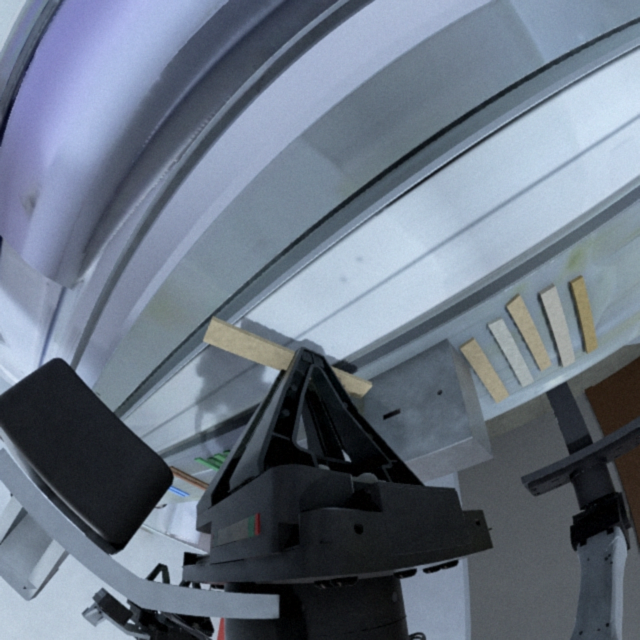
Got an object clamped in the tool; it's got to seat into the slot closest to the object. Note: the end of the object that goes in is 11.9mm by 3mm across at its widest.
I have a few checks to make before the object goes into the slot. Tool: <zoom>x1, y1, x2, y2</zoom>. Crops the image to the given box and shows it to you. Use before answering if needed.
<zoom>330, 350, 440, 460</zoom>
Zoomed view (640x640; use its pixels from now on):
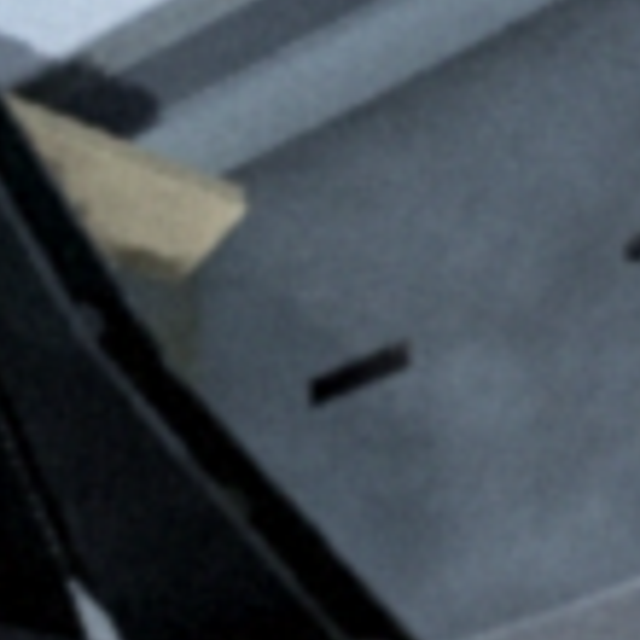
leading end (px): (212, 237)
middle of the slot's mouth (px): (359, 373)
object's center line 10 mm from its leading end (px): (130, 208)
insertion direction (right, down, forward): [0.68, 0.59, 0.43]
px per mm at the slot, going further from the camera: 6.4
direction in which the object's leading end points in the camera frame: [0.83, 0.38, 0.41]
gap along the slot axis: 35.4 mm
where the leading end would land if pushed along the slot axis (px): (411, 392)
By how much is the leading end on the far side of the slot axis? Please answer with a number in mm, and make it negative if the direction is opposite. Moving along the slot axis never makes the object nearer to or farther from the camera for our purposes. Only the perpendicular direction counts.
-8.0
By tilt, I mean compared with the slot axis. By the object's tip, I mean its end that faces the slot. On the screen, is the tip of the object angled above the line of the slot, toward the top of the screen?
Yes
